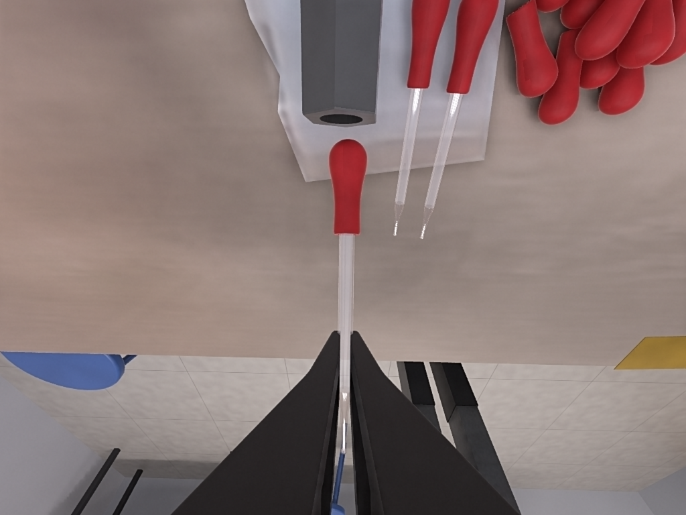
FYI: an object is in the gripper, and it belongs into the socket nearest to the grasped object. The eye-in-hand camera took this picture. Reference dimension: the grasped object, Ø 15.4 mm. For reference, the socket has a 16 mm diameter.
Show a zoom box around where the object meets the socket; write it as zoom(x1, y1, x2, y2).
zoom(240, 110, 430, 300)
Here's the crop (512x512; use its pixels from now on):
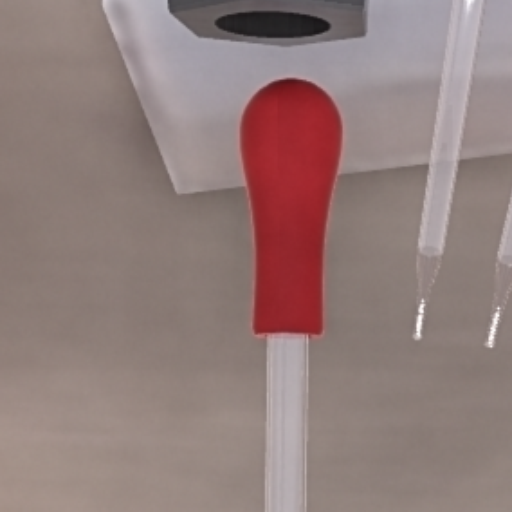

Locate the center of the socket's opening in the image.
[272, 25]

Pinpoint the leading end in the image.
[291, 84]

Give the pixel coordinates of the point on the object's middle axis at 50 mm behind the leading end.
[286, 420]

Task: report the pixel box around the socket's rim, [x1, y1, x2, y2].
[214, 11, 331, 38]

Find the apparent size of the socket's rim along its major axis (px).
117 px

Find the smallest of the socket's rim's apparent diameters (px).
27 px

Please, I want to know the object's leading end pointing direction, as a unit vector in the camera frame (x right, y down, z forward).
[0.02, -1.00, 0.02]

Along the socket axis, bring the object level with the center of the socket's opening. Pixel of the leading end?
[293, 35]

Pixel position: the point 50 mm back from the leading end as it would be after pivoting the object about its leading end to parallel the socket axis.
[282, 405]

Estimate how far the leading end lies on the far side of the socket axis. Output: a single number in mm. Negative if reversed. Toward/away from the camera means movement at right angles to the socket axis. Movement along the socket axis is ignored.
+6

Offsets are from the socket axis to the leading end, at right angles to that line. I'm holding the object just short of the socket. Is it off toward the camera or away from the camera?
It's off away from the camera.

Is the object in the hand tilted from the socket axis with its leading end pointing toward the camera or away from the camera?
Away

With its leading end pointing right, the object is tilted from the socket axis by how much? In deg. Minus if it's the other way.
-1

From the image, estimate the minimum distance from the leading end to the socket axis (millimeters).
7 mm
